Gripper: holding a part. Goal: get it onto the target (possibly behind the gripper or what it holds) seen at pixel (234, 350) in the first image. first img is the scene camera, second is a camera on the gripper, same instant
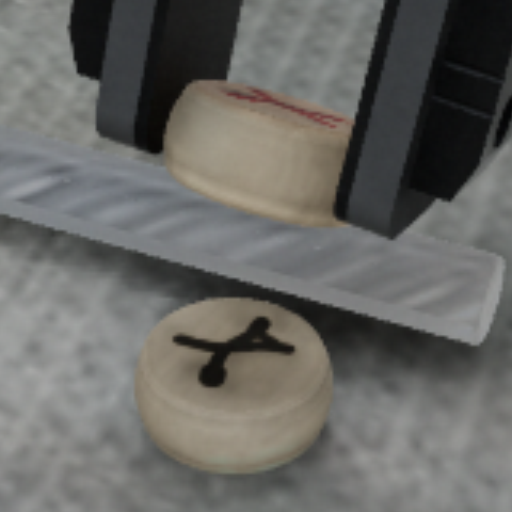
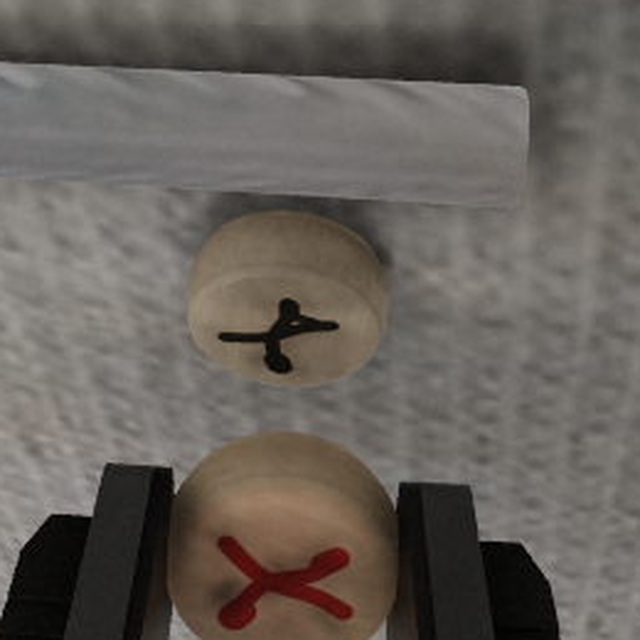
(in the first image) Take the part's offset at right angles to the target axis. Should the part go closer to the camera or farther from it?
Farther
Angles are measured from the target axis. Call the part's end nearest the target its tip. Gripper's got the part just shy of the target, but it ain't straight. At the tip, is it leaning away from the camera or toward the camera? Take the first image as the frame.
Toward
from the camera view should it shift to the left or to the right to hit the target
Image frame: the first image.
to the left
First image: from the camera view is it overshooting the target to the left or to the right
to the right
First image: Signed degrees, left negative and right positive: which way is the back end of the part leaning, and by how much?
+14°
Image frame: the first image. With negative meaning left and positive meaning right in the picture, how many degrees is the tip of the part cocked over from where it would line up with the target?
-14°
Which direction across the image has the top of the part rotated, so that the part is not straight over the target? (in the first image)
Right
